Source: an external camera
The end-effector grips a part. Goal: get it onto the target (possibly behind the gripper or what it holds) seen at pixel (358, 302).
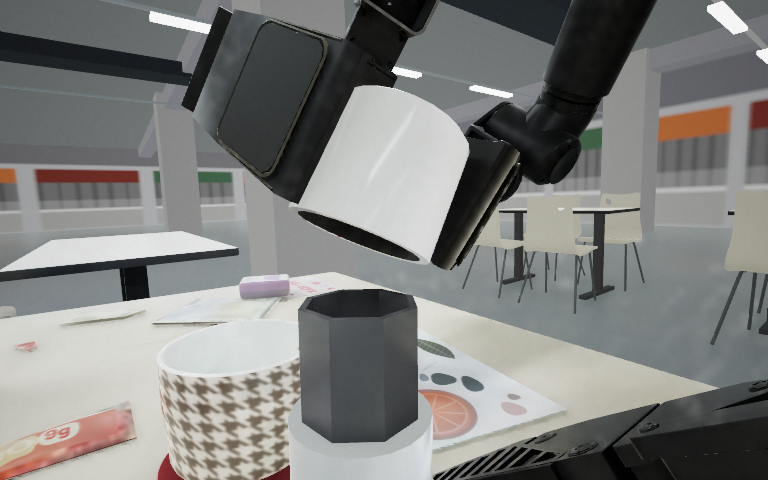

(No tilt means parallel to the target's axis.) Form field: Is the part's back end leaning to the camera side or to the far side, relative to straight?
The back end leans 12.5° to the far side.
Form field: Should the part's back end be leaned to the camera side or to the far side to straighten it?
The back end should be leaned 12.5° to the camera side.
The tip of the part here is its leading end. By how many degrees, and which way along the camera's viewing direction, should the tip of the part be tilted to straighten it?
12.5° away from the camera
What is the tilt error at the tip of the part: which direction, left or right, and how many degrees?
Left, 22.5°
